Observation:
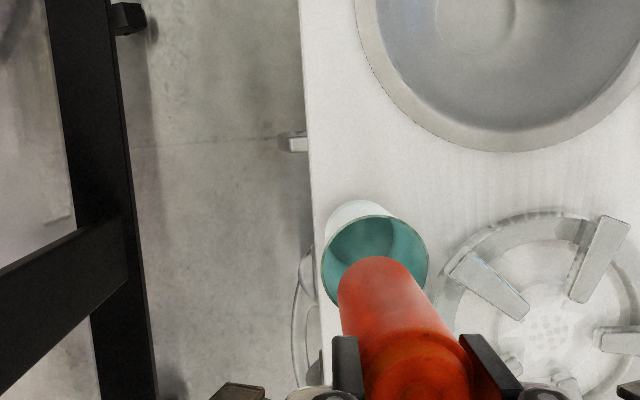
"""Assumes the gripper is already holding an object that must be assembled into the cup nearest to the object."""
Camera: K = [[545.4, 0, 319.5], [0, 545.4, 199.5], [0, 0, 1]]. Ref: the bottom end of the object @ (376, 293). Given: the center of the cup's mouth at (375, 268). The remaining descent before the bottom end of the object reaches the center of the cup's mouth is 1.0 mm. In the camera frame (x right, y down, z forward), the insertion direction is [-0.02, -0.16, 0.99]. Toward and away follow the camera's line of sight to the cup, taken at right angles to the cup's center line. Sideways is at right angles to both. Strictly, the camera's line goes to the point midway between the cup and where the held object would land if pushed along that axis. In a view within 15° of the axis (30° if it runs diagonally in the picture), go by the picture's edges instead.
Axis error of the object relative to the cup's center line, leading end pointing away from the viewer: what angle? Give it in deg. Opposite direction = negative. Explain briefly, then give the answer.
If it were straight, the object would be seen about 20° from end-on
It's seen about 20° from end-on
Its tail end leans 20 - 20 = 0°
Answer: 0
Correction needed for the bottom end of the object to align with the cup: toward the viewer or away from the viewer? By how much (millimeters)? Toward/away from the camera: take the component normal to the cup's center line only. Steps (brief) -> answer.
Leading end at (376, 293), cup at (375, 268)
Gap along the axis ≈ 1.0 mm
Pushed straight in, it lands at (376, 293)
Its miss has a component of 22.7 px away from the viewer
Scale that way ≈ 2.23 px/mm
Offset = 22.7 / 2.23 = 10.2 mm
Answer: 10.2 mm toward
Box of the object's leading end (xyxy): [336, 255, 415, 331]
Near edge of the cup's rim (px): (356, 221)
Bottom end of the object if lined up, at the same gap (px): (375, 269)
